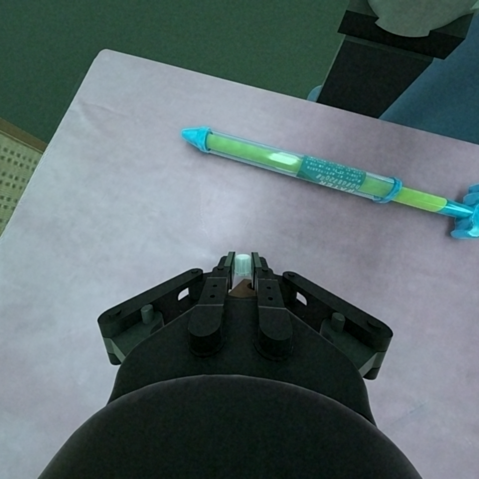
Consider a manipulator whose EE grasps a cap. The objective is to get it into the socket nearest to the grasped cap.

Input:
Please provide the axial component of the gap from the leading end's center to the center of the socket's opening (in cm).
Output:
1.6 cm
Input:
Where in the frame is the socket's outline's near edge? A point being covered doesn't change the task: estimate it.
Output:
(256, 289)
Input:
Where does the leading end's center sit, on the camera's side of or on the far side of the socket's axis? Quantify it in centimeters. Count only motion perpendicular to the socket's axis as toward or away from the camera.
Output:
Can't tell exactly from this view: probably between 1.2 cm to the camera's side and 0.1 cm to the camera's side. A closer look or another angle would help.
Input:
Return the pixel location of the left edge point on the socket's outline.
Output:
(246, 285)
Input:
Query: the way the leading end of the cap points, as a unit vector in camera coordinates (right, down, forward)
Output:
[0.02, 0.98, 0.18]
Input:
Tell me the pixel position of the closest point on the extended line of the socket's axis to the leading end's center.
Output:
(255, 270)
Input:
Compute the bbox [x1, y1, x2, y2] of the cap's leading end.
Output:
[234, 269, 251, 276]
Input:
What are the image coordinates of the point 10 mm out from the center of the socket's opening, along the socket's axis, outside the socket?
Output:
(255, 276)
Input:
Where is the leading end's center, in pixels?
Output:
(243, 272)
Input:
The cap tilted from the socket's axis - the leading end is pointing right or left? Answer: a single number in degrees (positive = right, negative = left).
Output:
-2
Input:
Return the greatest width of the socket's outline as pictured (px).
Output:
18 px
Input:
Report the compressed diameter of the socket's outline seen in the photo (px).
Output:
8 px
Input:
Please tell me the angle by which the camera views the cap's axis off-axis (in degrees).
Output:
67°
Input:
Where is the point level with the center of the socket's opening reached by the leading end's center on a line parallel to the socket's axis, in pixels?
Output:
(243, 287)
